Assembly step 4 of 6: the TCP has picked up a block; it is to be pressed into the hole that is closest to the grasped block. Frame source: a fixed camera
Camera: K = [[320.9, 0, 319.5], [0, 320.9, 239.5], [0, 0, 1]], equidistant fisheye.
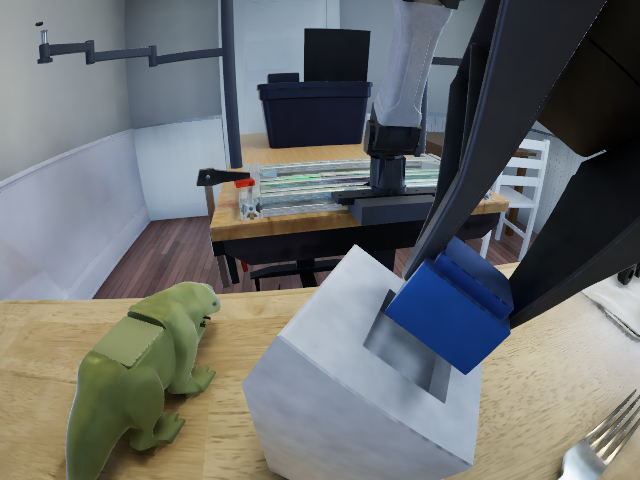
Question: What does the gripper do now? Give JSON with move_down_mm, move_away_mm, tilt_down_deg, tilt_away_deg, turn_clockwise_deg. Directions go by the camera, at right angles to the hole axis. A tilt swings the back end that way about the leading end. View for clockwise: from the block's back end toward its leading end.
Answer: {"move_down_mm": 1.4, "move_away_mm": -5.4, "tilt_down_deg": 5, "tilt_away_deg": -4, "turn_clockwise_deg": -7}
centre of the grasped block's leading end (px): [434, 320]
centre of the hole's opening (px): [415, 342]
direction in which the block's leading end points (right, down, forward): [-0.45, 0.77, 0.45]
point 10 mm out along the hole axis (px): [435, 325]
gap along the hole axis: 0.75 cm
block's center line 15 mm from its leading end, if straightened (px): [465, 292]
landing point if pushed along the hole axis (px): [420, 333]
